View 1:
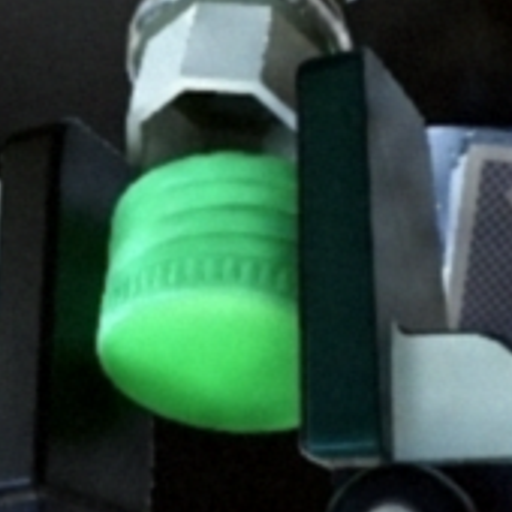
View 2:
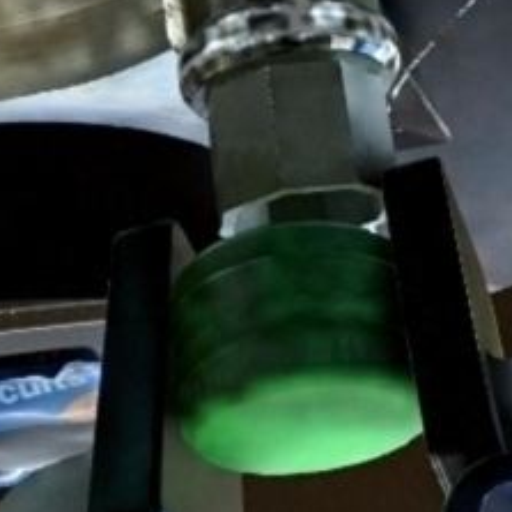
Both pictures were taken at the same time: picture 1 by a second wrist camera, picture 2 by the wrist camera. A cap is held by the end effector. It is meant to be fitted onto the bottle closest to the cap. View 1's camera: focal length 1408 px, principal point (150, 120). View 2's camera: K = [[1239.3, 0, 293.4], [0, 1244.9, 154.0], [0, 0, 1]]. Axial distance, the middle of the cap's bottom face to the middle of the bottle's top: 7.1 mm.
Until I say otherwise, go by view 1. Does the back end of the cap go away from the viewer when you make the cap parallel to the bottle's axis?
no
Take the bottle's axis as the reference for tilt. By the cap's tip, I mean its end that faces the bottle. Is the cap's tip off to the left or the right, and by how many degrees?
The left, 3.2°
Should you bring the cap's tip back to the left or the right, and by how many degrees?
The right, 3.2°
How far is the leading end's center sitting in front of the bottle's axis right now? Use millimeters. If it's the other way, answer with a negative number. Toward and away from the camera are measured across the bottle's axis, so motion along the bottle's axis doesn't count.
-2.3
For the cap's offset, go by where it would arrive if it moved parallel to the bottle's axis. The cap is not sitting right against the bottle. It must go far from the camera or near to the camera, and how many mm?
Near to the camera, by 2.3 mm.
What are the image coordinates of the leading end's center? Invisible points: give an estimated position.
(243, 223)
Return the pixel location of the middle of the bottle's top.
(218, 155)
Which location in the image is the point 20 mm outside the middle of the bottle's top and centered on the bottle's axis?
(192, 289)
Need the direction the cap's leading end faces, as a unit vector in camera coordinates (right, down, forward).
[0.12, -0.76, 0.64]
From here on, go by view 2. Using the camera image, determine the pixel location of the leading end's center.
(290, 275)
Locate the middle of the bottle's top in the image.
(310, 216)
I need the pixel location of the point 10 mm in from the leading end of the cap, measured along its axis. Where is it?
(302, 364)
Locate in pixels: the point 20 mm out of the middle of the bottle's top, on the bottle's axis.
(335, 400)
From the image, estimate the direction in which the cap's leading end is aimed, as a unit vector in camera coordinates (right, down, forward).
[-0.12, -0.83, 0.54]
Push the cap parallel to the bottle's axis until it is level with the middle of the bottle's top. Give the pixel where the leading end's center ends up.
(282, 211)
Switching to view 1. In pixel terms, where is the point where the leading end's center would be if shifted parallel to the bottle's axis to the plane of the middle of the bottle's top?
(250, 178)
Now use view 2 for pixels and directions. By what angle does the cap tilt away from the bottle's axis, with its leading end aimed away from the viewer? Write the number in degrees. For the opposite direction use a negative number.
+12.3
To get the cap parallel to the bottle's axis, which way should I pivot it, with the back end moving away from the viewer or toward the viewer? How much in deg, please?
12.3° away
